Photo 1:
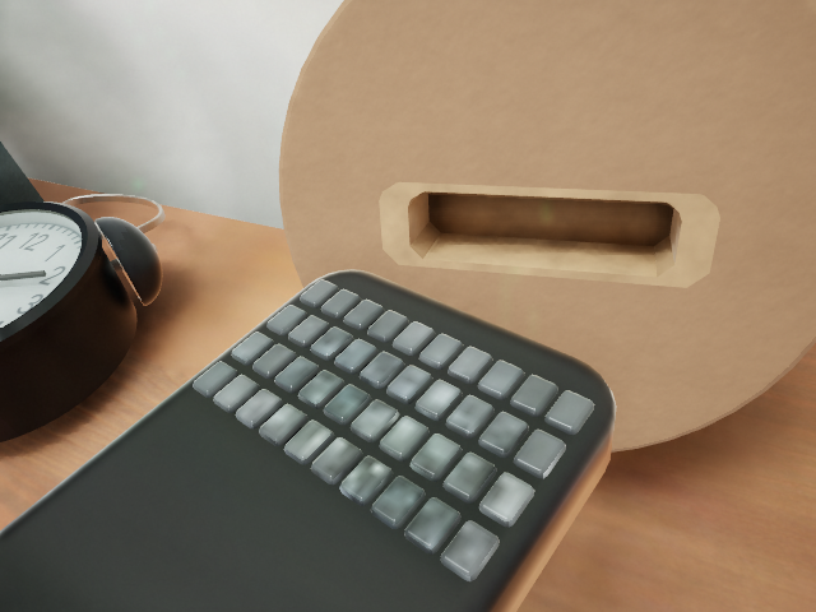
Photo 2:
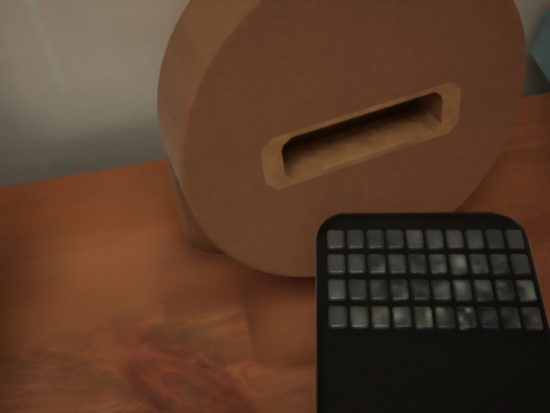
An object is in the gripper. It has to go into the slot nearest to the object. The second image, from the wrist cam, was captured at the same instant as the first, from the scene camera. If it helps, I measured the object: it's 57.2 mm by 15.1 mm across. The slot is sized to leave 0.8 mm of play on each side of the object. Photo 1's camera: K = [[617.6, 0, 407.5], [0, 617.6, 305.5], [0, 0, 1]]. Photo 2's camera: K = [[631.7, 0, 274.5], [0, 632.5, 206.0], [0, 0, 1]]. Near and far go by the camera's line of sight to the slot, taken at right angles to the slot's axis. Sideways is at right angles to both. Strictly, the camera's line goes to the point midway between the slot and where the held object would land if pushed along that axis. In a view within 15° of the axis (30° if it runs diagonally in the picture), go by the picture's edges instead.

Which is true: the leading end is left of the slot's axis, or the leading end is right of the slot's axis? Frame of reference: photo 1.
left
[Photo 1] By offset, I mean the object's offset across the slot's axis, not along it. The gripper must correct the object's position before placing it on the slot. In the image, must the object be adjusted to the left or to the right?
To the right
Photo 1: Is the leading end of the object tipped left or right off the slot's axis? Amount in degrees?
17.8 degrees right
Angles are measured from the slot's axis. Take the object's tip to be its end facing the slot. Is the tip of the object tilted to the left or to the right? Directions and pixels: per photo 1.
The tip is tilted to the right.
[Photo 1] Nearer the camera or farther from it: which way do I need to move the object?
Nearer the camera.
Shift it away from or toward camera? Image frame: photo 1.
Toward
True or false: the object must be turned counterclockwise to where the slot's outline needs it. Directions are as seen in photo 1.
True
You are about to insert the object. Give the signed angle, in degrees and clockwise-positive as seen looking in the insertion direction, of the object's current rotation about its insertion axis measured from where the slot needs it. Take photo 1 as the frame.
+1.8°
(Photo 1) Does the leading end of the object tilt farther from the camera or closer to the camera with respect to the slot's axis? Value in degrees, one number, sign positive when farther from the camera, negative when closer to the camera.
-21.0
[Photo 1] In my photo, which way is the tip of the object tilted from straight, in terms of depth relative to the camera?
Toward the camera
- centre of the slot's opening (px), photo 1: x=535, y=233
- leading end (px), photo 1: x=469, y=333
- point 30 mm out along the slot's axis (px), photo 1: x=515, y=293
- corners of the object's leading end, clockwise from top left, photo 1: x=354, y=260, x=612, y=366, x=606, y=421, x=367, y=310
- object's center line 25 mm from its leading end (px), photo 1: x=370, y=438
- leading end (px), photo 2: x=416, y=221
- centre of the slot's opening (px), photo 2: x=364, y=135
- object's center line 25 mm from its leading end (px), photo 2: x=425, y=301
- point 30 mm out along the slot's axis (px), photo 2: x=409, y=185
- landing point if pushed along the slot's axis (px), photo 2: x=349, y=143
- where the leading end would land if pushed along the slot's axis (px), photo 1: x=510, y=236
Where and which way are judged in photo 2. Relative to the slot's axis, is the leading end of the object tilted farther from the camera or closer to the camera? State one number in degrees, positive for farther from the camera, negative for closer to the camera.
-0.5
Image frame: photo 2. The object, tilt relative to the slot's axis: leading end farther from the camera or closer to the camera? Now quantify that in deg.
0.5 degrees closer
